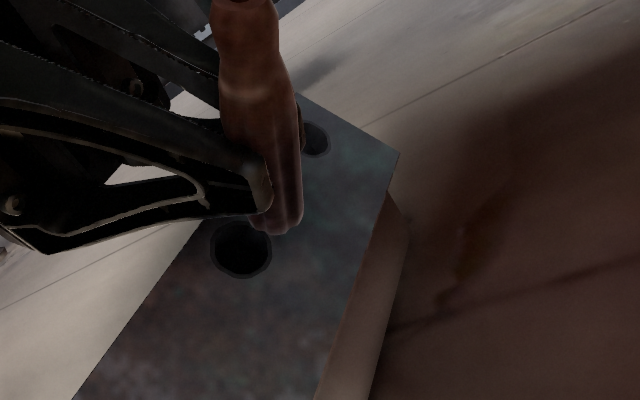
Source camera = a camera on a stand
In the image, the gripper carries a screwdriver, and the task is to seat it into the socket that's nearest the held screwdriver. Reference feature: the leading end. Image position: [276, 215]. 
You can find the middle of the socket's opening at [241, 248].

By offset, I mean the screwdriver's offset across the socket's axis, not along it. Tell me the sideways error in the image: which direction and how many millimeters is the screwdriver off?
Right, 4 mm
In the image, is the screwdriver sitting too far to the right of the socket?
Yes
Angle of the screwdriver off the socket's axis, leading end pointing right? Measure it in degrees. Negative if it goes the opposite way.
20
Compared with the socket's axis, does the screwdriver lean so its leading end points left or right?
Right
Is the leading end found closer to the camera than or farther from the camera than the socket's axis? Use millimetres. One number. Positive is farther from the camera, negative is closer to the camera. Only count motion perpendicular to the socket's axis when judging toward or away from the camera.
5
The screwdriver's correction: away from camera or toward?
Toward the camera.
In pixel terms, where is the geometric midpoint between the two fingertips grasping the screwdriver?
[284, 156]
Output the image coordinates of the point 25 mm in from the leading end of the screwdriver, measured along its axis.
[265, 147]
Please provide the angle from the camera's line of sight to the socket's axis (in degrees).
27
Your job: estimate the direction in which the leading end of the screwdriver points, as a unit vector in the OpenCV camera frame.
[0.00, 0.58, 0.81]
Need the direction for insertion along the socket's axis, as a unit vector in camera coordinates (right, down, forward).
[-0.35, 0.52, 0.78]
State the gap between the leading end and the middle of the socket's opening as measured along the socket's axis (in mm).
16
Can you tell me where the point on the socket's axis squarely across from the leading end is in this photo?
[254, 221]
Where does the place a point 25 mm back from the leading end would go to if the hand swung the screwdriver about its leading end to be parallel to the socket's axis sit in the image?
[308, 155]
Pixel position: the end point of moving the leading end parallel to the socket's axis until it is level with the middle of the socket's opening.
[261, 242]
